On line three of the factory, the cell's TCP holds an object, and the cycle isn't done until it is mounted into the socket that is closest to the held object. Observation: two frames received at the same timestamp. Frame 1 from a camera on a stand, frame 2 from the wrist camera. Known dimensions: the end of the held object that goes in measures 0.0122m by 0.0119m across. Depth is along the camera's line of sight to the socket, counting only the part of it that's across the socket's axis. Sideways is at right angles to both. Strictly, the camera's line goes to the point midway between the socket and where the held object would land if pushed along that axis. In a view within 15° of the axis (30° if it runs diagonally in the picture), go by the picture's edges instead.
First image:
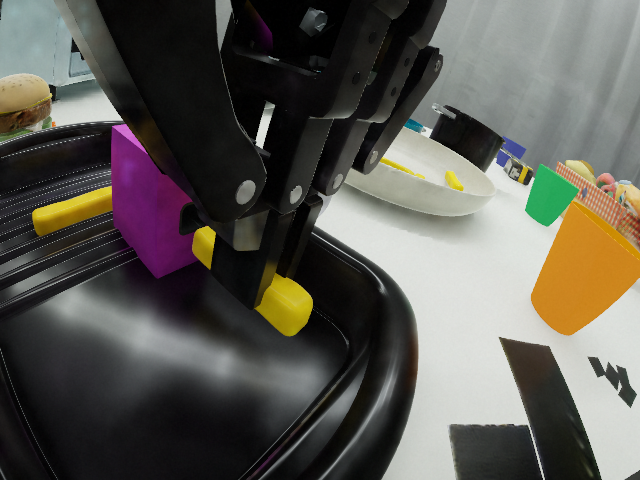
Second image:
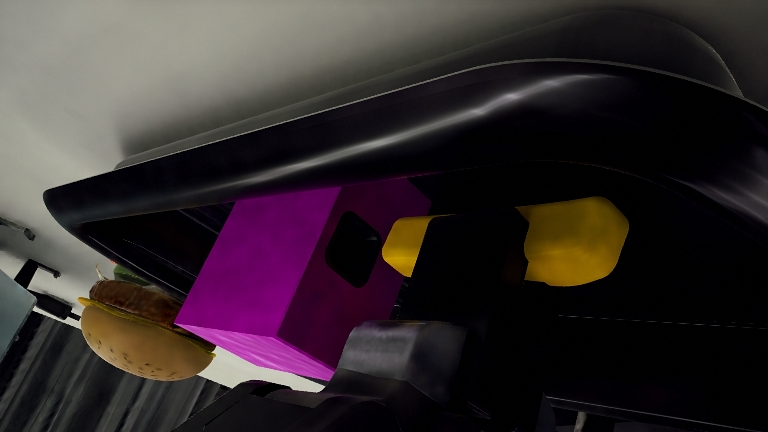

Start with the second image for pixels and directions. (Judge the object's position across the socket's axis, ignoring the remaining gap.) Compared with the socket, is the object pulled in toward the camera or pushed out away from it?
Pushed out
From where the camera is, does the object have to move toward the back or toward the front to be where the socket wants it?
front
